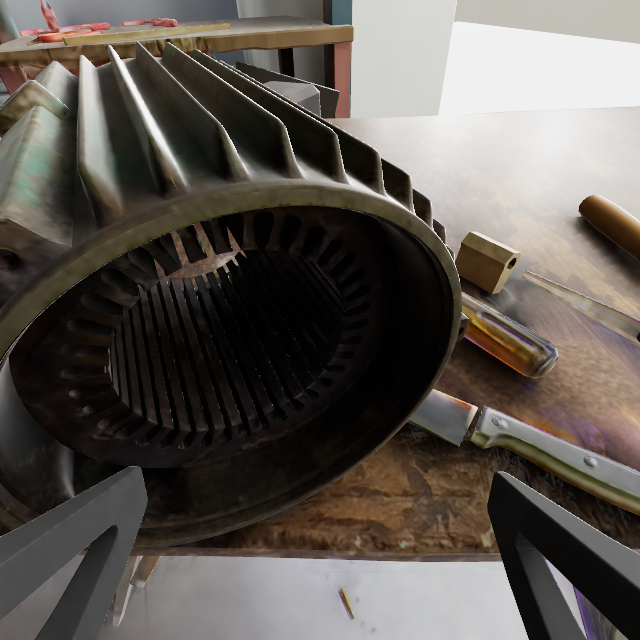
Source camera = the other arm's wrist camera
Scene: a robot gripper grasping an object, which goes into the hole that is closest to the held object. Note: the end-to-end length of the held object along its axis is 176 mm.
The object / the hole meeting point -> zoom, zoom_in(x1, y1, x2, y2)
zoom_in(480, 200, 580, 300)
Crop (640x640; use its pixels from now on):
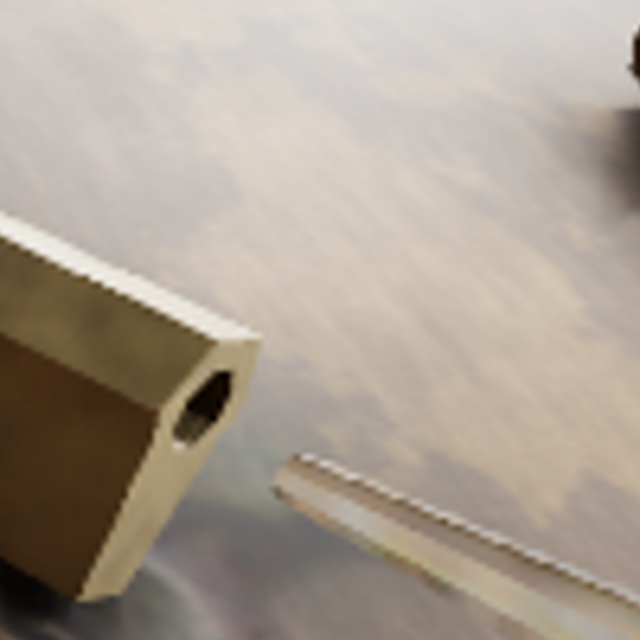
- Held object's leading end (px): (290, 475)
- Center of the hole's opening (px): (203, 409)
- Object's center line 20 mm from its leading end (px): (433, 547)
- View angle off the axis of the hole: 68 deg
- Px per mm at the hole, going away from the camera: 3.1
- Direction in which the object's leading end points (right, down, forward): [-0.38, -0.51, 0.77]
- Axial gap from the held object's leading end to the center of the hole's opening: 17 mm
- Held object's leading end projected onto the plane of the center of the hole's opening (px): (167, 412)
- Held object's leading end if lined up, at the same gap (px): (325, 471)
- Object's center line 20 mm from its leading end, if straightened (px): (448, 555)
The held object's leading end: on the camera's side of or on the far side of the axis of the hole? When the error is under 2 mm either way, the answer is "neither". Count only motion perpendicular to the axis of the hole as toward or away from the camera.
Camera's side
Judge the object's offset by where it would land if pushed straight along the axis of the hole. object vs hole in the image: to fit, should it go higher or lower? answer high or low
high
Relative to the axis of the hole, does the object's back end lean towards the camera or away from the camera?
Towards
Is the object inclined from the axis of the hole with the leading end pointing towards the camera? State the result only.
No
